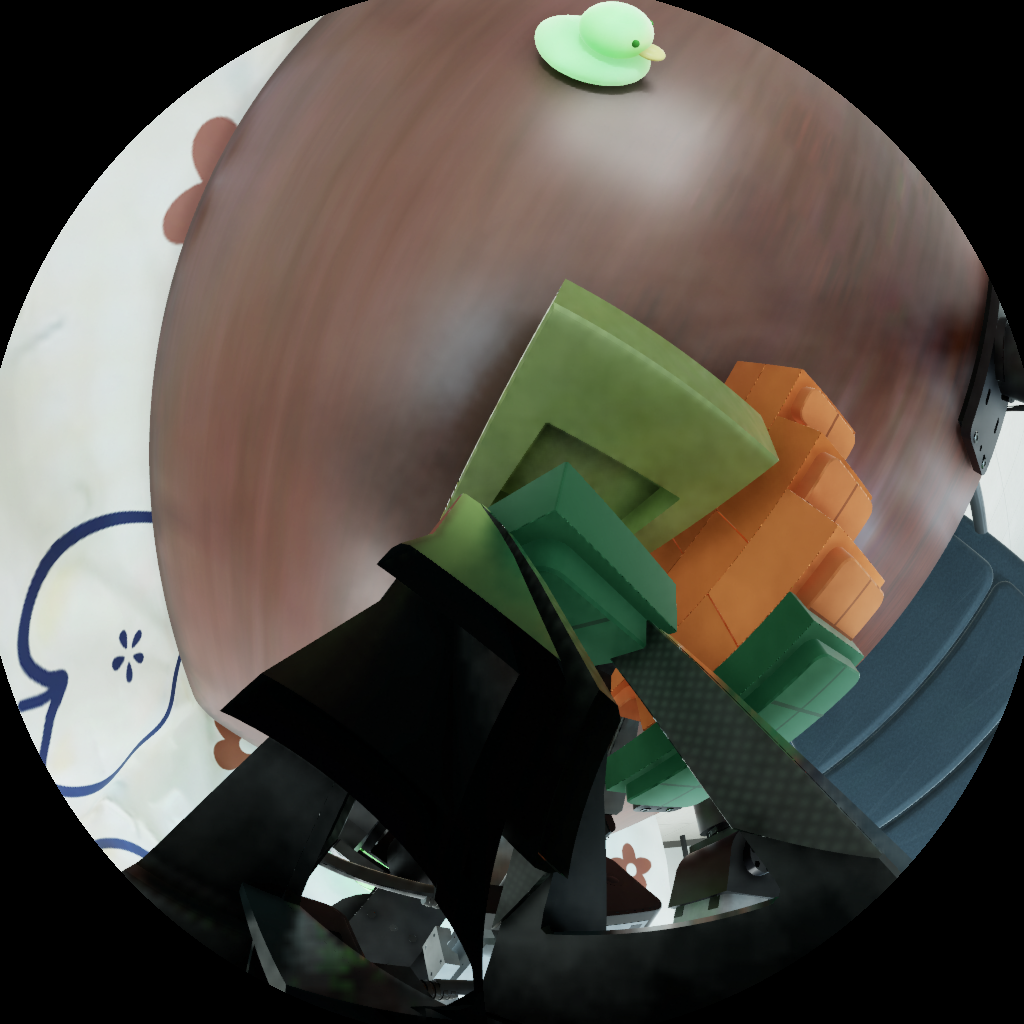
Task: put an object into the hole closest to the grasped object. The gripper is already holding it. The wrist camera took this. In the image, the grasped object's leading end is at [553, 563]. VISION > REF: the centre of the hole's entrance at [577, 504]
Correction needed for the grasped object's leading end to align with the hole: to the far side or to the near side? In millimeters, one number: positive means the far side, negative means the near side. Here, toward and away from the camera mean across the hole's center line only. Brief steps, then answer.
Leading end at [553, 563], hole at [577, 504]
Gap along the axis ≈ 24.2 mm
Pushed straight in, it lands at [573, 467]
Its miss has a component of 36.1 px to the near side
Scale that way ≈ 3.04 px/mm
Offset = 36.1 / 3.04 = 11.9 mm
Answer: 11.9
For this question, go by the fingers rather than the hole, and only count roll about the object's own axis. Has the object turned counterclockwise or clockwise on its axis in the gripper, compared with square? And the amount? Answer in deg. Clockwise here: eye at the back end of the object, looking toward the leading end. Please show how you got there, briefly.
Across its leading end, its midline runs from [489, 506] to [604, 607]
Square in the fingers, that would run from [479, 513] to [614, 603]
So it's rolled about 9° clockwise
Answer: Clockwise, 9 deg
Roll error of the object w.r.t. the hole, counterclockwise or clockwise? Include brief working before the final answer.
Across its leading end, its midline runs from [489, 506] to [604, 607]
Matched to the hole, that would run from [472, 522] to [624, 598]
So it's rolled about 20° clockwise
Answer: Clockwise
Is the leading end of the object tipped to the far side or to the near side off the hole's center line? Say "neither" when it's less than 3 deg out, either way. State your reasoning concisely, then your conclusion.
Leading end at [553, 563]
10 mm back along its center line: [542, 613]
If it were straight, that would be at [542, 616]
The difference has a component of 2.6 px to the near side
At about 2.44 px/mm, that's 2.6 / 2.44 = 1.1 mm
Its back end leans asin(1.1 / 10) = 6° that way, so its leading end points to the far side
Answer: Far side
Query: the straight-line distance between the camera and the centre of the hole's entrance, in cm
8.7 cm
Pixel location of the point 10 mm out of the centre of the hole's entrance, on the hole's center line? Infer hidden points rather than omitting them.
[571, 539]
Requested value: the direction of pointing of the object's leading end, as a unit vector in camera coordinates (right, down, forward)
[0.25, -0.69, 0.68]
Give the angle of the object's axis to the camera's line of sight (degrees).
53 deg
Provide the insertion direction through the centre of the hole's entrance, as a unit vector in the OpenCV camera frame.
[0.24, -0.76, 0.60]
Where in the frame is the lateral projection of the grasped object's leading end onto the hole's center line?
[560, 595]
